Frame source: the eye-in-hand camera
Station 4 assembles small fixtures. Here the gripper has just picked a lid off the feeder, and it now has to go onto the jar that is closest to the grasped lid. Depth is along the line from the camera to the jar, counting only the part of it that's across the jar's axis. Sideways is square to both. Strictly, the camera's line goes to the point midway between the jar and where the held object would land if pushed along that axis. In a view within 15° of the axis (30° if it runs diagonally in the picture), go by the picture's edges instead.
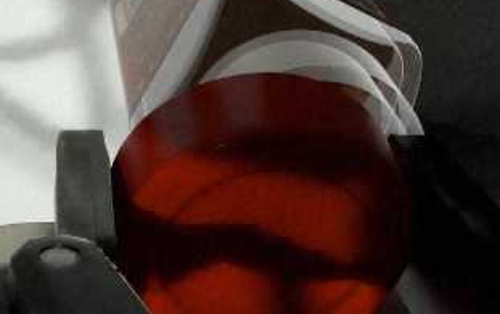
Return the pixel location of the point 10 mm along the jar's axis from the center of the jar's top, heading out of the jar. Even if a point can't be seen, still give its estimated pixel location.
(327, 207)

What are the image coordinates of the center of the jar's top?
(311, 174)

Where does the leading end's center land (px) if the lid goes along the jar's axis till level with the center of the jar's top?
(240, 164)

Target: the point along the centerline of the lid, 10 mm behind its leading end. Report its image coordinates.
(260, 234)

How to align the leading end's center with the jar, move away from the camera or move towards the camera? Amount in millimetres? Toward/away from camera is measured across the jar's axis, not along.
away, 6.4 mm

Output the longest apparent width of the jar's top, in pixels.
237 px

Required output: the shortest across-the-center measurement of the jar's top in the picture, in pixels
202 px

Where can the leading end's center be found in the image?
(248, 189)

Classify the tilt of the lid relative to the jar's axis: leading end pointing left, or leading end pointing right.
right

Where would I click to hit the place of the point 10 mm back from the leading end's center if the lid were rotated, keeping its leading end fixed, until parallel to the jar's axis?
(261, 225)

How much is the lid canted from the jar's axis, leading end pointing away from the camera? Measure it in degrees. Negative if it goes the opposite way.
-9.1

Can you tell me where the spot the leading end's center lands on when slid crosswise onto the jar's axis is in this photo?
(323, 199)

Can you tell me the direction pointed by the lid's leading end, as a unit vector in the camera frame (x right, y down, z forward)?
[-0.03, -0.50, 0.86]
